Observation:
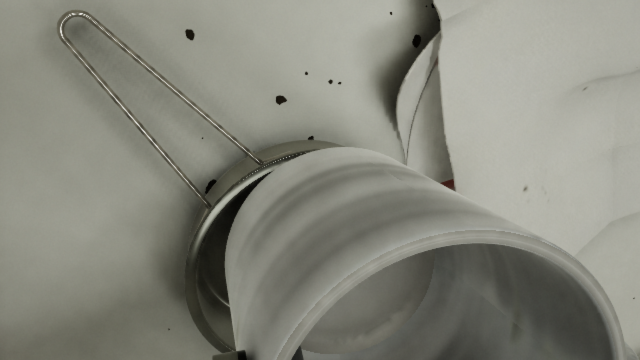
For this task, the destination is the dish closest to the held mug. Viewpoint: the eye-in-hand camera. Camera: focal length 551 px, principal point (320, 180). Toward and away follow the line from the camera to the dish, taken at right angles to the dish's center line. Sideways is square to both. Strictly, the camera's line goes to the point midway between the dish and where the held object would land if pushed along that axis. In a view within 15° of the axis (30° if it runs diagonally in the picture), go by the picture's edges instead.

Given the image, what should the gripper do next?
Swing the held mug's rear end 12.5° to the far side, pivoting on its leading end. Move the held mug 9.9 mm left and 7.0 mm to the far side. Then slide it straight in.
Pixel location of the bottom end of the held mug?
(337, 256)
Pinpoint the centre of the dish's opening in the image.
(314, 268)
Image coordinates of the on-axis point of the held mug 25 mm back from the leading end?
(357, 283)
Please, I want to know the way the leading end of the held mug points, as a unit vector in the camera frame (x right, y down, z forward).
[-0.22, -0.22, 0.95]
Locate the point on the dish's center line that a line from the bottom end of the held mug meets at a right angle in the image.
(323, 284)
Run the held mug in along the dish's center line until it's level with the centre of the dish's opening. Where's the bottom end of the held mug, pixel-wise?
(327, 242)
